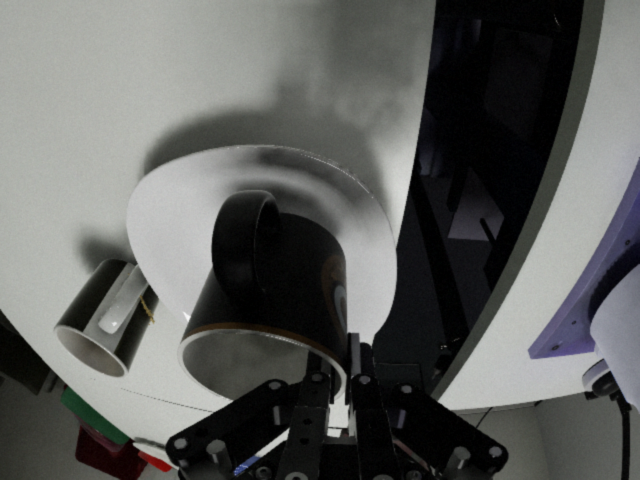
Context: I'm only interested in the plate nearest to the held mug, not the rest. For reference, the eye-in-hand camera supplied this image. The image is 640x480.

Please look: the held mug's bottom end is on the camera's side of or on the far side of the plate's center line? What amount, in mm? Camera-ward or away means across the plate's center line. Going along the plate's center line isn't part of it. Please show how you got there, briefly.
Leading end at [283, 263], plate at [252, 281]
Gap along the axis ≈ 4.1 mm
Pushed straight in, it lands at [284, 259]
Its miss has a component of 30.0 px towards the camera
Scale that way ≈ 0.95 px/mm
Offset = 30.0 / 0.95 = 31.6 mm
Final answer: Camera's side, 31.6 mm
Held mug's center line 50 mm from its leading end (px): [271, 320]
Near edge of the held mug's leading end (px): [299, 214]
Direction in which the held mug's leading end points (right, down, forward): [0.06, -0.62, 0.78]
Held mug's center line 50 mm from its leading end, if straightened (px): [269, 320]
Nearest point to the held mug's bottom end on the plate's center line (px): [251, 285]
